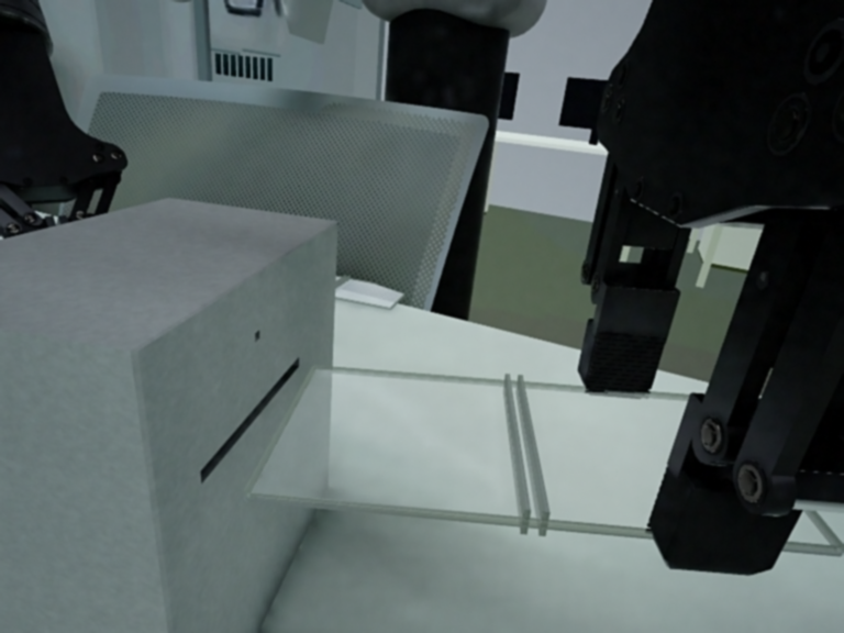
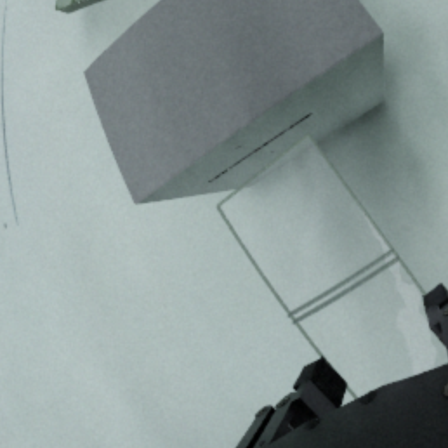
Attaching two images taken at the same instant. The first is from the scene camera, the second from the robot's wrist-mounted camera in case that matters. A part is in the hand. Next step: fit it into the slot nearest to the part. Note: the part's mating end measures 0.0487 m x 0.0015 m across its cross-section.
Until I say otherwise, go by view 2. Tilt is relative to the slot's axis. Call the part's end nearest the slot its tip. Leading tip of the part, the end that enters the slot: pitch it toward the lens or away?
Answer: Toward the lens
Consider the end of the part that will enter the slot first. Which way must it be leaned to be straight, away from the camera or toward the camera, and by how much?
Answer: Toward the camera, 4°
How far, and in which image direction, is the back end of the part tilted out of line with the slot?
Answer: 3° to the right
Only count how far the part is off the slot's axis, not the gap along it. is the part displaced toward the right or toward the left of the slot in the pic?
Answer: toward the left
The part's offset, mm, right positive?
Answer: -4 mm
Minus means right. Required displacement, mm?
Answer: -4 mm
